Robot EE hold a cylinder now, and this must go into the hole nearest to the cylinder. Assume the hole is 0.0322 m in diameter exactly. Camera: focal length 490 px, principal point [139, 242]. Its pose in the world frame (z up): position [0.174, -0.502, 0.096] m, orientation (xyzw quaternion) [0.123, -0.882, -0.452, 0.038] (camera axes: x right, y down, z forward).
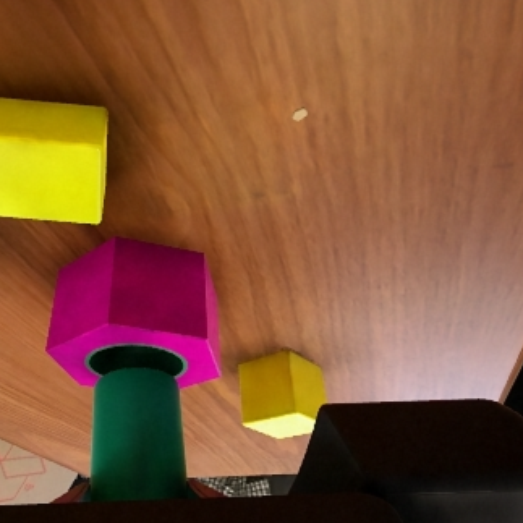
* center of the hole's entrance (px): [136, 365]
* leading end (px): [136, 386]
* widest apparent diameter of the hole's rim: 94 px
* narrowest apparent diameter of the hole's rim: 37 px
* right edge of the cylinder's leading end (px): [179, 386]
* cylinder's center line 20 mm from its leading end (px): [137, 445]
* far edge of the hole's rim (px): [135, 382]
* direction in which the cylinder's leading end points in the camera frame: [-0.02, -0.74, 0.67]
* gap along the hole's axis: 4.2 mm
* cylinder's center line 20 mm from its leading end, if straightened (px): [133, 447]
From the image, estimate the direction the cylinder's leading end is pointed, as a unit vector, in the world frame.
[0.03, 0.12, -0.99]
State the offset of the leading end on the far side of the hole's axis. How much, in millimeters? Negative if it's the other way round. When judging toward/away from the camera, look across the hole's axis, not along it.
9.1
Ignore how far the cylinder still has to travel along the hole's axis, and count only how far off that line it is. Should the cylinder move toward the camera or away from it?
toward
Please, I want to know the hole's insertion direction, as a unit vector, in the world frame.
[0.00, 0.00, -1.00]
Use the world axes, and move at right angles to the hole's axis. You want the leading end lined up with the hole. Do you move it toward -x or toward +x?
+x
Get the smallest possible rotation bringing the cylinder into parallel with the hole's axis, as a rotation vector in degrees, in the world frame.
[-7, 2, 0]
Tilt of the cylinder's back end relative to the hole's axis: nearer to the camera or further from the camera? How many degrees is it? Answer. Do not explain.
6° nearer
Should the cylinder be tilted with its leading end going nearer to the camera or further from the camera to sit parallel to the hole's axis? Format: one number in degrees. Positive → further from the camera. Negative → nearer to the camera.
-6
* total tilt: 7°
